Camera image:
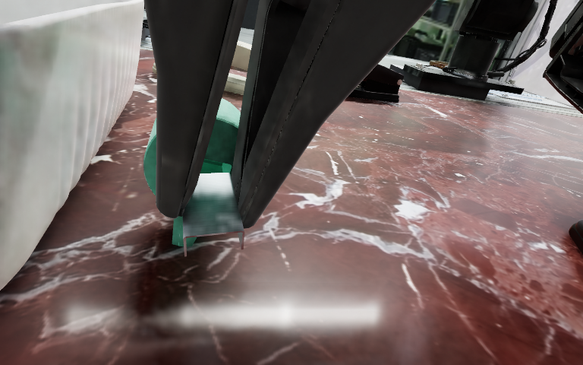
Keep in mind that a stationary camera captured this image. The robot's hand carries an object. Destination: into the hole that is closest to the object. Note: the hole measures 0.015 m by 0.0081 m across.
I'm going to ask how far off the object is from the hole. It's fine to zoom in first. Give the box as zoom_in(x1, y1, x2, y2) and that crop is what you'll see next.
zoom_in(110, 100, 280, 270)
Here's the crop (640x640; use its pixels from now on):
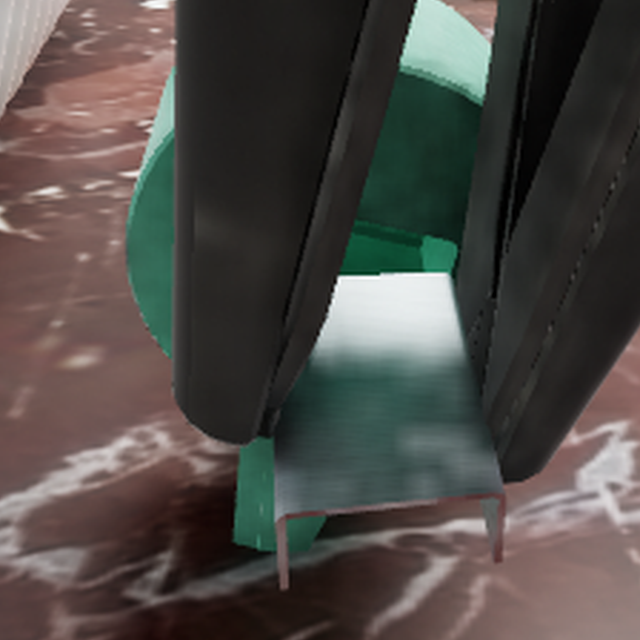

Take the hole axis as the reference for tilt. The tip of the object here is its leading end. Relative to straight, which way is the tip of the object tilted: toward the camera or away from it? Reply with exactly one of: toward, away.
toward

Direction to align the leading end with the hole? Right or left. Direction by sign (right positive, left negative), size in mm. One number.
-0.3

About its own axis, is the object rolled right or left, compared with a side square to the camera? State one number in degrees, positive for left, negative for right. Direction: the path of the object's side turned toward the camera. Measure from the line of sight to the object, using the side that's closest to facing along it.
-6

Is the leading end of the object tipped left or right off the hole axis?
left

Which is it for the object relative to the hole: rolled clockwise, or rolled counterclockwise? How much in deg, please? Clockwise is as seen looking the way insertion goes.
15° counterclockwise

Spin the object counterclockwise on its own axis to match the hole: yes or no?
no

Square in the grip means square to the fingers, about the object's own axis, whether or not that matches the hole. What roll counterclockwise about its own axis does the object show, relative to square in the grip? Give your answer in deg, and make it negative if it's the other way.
13

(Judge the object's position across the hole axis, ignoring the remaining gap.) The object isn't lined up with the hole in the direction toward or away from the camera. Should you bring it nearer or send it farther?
Farther
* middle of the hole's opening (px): [357, 266]
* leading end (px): [363, 310]
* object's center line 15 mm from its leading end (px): [381, 446]
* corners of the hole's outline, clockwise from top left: [273, 200], [460, 243], [432, 325], [250, 289]
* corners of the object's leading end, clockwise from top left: [267, 279], [453, 272], [450, 338], [272, 348]
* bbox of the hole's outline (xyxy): [250, 200, 460, 325]
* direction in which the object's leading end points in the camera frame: [-0.29, -0.58, 0.76]
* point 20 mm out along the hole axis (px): [365, 410]
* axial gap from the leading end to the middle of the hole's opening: 9.8 mm
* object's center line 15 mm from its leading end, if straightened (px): [371, 432]
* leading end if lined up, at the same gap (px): [360, 329]
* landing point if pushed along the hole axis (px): [359, 247]
